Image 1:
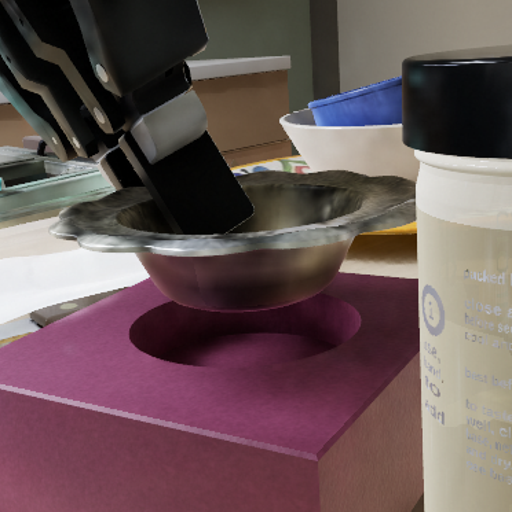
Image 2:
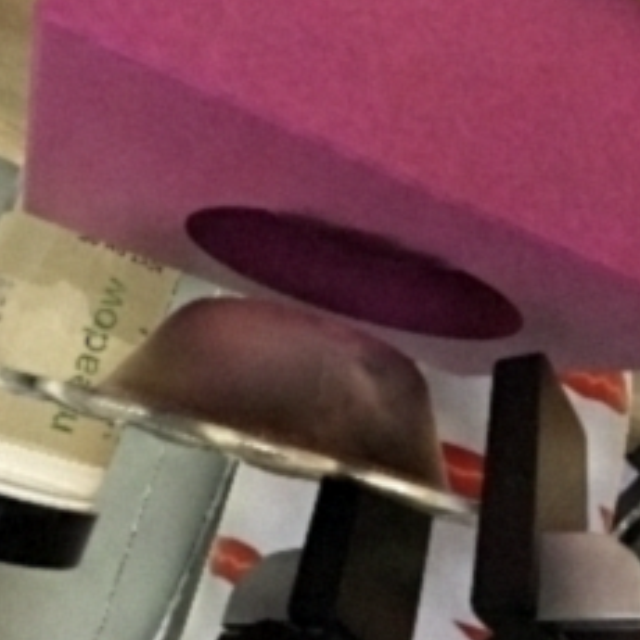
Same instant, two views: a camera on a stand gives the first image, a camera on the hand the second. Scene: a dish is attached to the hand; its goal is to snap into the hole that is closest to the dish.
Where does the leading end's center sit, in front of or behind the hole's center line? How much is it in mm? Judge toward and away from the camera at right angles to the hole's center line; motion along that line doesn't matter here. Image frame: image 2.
2.6 mm behind

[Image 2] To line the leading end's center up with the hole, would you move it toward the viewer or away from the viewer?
toward

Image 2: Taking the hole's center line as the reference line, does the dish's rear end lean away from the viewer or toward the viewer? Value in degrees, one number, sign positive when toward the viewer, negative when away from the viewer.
0.6
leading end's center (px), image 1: (247, 291)
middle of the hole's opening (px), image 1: (243, 322)
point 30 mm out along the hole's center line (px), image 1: (236, 211)
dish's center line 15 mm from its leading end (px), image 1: (243, 234)
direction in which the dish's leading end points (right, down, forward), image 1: [0.08, 0.96, 0.25]
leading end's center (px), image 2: (307, 330)
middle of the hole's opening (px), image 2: (350, 281)
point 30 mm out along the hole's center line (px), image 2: (298, 449)
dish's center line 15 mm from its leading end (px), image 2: (281, 414)
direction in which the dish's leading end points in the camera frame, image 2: [0.27, -0.92, 0.29]
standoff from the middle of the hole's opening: 10.2 mm
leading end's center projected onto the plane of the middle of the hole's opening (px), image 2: (324, 276)
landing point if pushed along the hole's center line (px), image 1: (249, 328)
